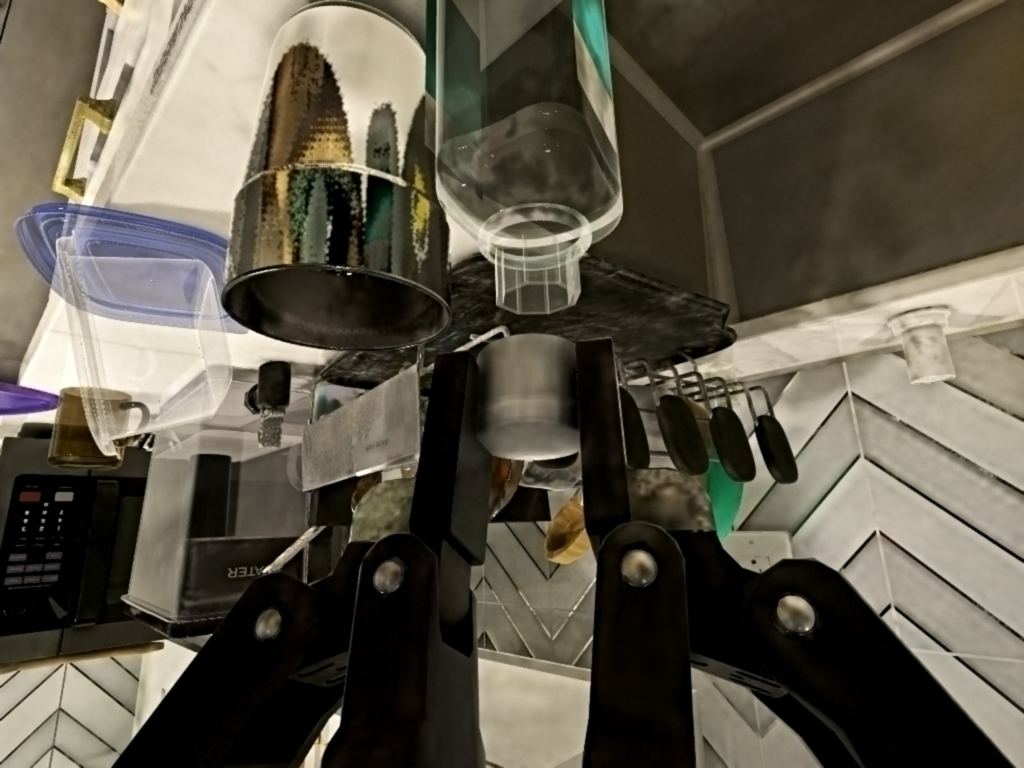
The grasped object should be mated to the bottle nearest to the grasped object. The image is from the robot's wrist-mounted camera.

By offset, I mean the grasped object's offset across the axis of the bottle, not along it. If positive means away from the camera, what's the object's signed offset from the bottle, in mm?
+6.2 mm
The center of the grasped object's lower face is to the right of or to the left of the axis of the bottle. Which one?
Left
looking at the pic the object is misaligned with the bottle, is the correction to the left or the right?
to the right
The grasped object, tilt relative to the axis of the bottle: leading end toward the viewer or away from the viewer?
Away
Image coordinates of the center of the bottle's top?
[537, 299]
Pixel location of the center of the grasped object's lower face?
[530, 360]
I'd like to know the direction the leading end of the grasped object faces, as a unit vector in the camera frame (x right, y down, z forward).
[0.00, -0.90, 0.43]
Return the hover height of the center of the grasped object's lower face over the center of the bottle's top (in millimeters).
11.3 mm
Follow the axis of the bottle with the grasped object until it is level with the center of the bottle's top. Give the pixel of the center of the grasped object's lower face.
[528, 311]
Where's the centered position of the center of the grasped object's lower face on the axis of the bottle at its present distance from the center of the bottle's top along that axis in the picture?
[540, 351]
